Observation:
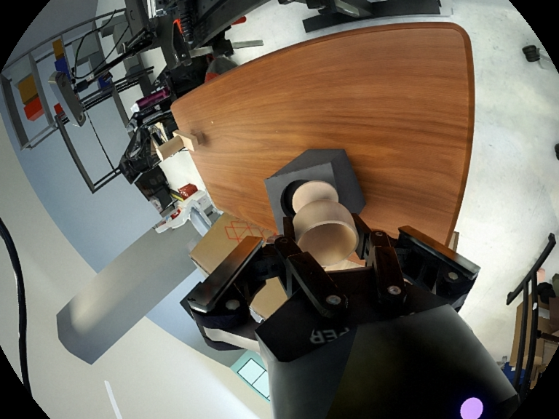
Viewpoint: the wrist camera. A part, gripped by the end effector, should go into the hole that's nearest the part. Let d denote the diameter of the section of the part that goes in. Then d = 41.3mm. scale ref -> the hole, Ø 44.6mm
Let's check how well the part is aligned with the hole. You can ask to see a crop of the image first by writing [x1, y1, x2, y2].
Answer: [250, 130, 390, 270]
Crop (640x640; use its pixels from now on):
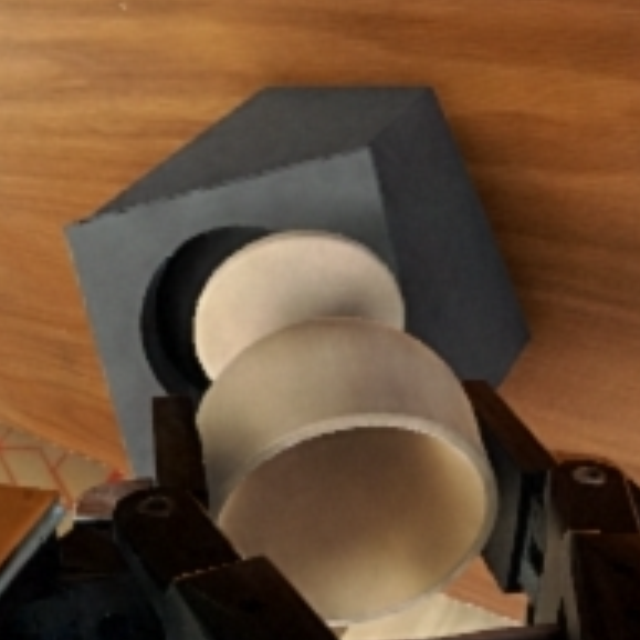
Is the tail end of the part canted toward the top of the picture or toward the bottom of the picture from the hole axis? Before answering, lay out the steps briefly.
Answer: Leading end at (298, 319)
50 mm back along its center line: (344, 498)
If it were straight, that would be at (290, 379)
The difference has a component of 126.2 px toward the bottom of the picture
At about 6.33 px/mm, that's 126.2 / 6.33 = 19.9 mm
Its tail end leans asin(19.9 / 50) = 23° that way, so its leading end points toward the top of the picture
Final answer: down
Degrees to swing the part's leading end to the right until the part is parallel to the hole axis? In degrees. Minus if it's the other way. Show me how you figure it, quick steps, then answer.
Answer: Leading end at (298, 319)
50 mm back along its center line: (344, 498)
If it were straight, that would be at (290, 379)
The difference has a component of 60.1 px to the right
At about 6.56 px/mm, that's 60.1 / 6.56 = 9.2 mm
Its tail end leans asin(9.2 / 50) = 11° that way, so its leading end points to the left
Final answer: 11
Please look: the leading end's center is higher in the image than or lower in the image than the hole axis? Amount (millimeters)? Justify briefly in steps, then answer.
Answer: Leading end at (298, 319), hole at (241, 328)
Gap along the axis ≈ 17.9 mm
Pushed straight in, it lands at (299, 304)
Its miss has a component of 26.2 px toward the top of the picture
Scale that way ≈ 4.59 px/mm
Offset = 26.2 / 4.59 = 5.7 mm
Final answer: 5.7 mm higher
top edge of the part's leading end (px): (308, 226)
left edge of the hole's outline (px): (140, 324)
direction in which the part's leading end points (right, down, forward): [-0.02, -0.59, 0.80]
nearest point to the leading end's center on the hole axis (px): (234, 345)
